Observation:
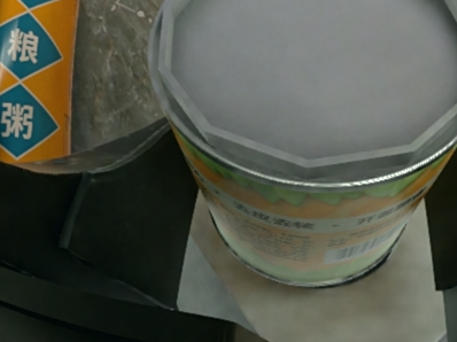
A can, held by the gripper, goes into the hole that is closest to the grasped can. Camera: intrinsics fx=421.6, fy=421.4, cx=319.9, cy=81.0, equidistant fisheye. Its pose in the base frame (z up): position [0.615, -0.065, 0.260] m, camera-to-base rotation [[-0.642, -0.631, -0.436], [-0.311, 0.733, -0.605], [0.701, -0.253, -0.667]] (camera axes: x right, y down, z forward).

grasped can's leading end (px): x=309, y=185
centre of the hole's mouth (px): x=319, y=200
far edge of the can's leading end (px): x=319, y=102
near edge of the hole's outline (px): x=310, y=288
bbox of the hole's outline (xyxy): [229, 125, 407, 288]
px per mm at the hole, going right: 2.3
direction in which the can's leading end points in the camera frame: [-0.05, 0.62, 0.78]
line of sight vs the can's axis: 24°
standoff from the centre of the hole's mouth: 26.2 mm
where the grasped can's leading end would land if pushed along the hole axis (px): x=308, y=210
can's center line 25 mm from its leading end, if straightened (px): x=312, y=153

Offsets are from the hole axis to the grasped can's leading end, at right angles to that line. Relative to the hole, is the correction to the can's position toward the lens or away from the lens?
Away from the lens

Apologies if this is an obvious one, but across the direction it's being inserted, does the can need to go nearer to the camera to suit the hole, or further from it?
further

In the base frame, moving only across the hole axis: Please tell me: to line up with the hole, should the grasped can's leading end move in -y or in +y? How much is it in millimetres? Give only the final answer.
-y, 5.9 mm

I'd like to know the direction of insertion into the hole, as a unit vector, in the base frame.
[-0.70, 0.00, -0.71]

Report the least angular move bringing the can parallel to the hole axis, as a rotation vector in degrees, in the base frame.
[0, 0, 0]

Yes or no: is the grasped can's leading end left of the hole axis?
yes

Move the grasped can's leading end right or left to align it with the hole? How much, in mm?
right, 4.5 mm
